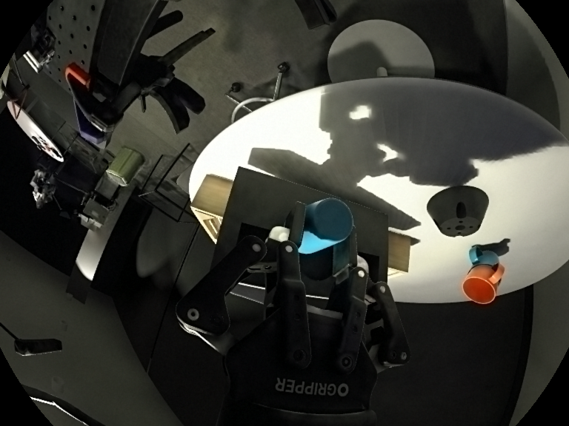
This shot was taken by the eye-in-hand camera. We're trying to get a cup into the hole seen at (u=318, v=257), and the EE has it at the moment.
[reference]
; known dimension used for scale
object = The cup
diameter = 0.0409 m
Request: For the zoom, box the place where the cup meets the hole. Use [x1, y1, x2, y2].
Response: [240, 160, 380, 300]
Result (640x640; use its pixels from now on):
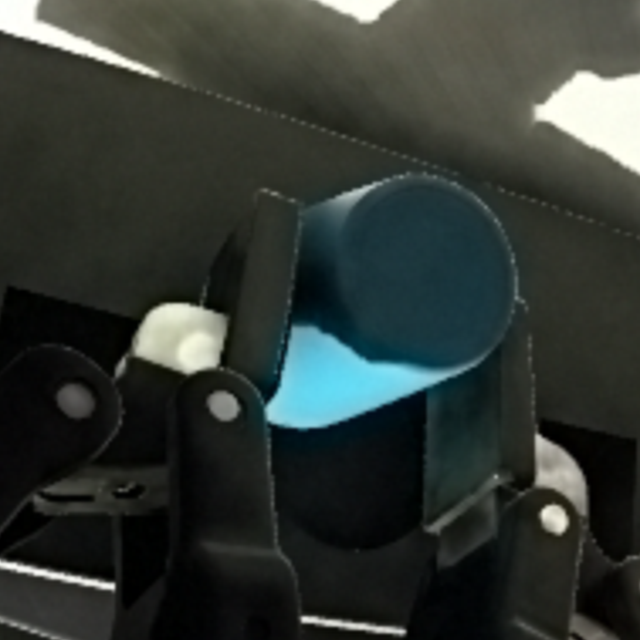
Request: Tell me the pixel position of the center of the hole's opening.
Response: [357, 446]
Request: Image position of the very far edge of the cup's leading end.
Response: [387, 286]
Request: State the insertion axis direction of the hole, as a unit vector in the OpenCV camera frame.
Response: [-0.31, 0.33, 0.89]
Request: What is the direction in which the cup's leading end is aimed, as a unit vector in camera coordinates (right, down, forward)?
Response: [-0.26, 0.21, 0.94]
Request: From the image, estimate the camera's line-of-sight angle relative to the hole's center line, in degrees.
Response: 28
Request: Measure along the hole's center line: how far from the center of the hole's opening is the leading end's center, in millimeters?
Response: 6 mm
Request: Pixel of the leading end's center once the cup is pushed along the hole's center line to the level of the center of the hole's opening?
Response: [288, 331]
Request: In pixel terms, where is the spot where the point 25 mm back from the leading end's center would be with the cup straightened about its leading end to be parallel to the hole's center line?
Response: [358, 286]
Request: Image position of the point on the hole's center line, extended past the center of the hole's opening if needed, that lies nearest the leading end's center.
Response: [371, 441]
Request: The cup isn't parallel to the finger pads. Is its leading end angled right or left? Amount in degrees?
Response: 1° left
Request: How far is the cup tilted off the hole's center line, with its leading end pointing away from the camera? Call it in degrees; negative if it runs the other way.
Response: +6
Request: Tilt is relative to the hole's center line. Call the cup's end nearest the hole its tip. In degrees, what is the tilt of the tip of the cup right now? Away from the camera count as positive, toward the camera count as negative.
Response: +6°
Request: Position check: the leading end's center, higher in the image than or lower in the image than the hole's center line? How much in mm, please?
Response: 27 mm higher
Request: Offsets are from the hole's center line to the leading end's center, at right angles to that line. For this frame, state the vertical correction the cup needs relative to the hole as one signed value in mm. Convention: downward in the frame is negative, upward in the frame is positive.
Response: -27 mm
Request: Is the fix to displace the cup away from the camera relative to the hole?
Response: Yes
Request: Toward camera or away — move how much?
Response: 3 mm away from the camera.
